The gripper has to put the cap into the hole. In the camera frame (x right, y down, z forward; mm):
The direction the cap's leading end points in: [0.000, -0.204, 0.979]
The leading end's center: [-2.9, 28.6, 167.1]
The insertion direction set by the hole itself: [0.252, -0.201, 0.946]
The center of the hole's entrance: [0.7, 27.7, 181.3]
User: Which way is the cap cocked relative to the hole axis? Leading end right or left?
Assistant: Left

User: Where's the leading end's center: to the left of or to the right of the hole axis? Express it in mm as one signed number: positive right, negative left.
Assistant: 0.0

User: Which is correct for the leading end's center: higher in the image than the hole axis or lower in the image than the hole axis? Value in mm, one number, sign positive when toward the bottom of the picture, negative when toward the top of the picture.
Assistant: -2.1
